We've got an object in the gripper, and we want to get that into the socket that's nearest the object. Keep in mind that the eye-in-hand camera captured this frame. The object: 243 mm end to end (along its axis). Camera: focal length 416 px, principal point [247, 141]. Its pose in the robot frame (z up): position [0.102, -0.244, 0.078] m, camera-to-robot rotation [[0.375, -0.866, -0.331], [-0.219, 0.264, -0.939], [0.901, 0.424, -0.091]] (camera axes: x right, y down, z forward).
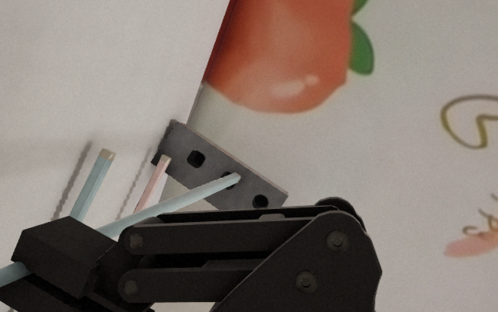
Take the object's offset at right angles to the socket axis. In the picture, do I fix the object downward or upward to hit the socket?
Fix it downward in the picture.

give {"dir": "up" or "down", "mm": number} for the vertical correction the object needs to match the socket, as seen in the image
{"dir": "down", "mm": 3}

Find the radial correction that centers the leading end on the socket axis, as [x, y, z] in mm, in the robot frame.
[-5.4, 1.9, -5.3]

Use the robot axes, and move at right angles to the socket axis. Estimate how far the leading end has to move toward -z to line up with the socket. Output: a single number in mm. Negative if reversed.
5

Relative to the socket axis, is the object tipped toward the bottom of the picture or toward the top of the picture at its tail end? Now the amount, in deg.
Down, 2.3°

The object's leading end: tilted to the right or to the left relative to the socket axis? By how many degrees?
Right, 6.3°

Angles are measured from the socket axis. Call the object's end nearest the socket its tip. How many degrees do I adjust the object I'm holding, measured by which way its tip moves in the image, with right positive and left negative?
-6.3°
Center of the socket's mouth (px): [227, 180]
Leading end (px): [235, 177]
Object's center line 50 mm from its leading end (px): [219, 184]
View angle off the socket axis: 8.3°

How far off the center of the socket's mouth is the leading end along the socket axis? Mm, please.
Unclear when looking along the axis: probably 0 to 32 mm. A look from the side would help.
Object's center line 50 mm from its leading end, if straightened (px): [227, 181]
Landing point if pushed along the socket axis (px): [236, 177]
